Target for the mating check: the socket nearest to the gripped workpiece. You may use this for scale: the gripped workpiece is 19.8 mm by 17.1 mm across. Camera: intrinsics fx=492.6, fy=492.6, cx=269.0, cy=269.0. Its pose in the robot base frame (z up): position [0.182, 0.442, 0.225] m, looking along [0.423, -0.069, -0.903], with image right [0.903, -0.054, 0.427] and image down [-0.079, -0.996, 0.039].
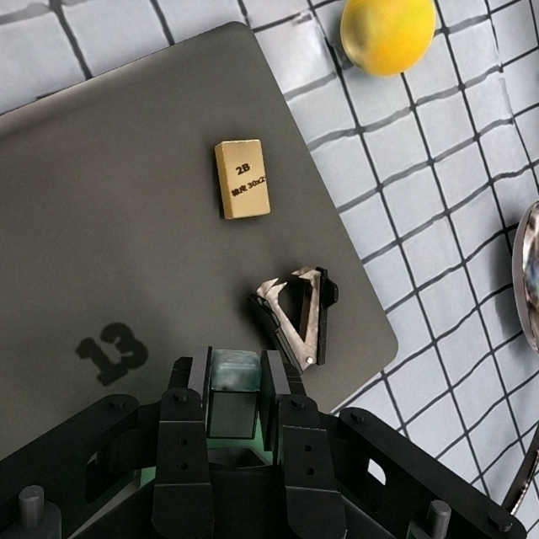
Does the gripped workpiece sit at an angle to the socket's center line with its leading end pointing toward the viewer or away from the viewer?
away
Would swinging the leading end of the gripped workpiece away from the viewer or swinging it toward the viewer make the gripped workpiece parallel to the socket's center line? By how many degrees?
13 deg toward
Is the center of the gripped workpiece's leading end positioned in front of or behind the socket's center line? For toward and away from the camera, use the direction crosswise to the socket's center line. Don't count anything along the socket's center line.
behind
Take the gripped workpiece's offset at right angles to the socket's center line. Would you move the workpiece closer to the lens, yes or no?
Yes
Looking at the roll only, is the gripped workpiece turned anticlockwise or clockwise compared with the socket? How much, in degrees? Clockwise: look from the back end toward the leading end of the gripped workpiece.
15 deg clockwise
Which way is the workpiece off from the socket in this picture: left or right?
left
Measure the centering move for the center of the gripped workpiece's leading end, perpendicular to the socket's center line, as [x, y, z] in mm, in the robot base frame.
[-0.4, 0.1, 6.6]
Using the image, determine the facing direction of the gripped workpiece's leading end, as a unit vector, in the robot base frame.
[-0.08, -0.97, -0.22]
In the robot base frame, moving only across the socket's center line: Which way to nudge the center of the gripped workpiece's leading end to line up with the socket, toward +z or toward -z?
+z
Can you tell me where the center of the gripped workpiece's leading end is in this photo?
x=229, y=428
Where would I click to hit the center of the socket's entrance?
x=231, y=457
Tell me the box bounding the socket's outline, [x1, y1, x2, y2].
[198, 447, 266, 469]
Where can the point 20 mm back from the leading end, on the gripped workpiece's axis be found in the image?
x=233, y=384
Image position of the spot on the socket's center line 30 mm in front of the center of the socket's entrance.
x=238, y=383
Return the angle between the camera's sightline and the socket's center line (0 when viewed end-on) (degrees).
69
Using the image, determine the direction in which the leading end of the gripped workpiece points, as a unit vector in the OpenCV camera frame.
[-0.12, 0.97, 0.23]
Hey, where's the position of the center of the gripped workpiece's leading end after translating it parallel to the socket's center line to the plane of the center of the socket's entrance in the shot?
x=227, y=451
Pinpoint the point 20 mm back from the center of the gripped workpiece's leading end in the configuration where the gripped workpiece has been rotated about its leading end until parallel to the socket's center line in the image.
x=233, y=380
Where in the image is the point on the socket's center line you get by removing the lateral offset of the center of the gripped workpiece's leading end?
x=233, y=434
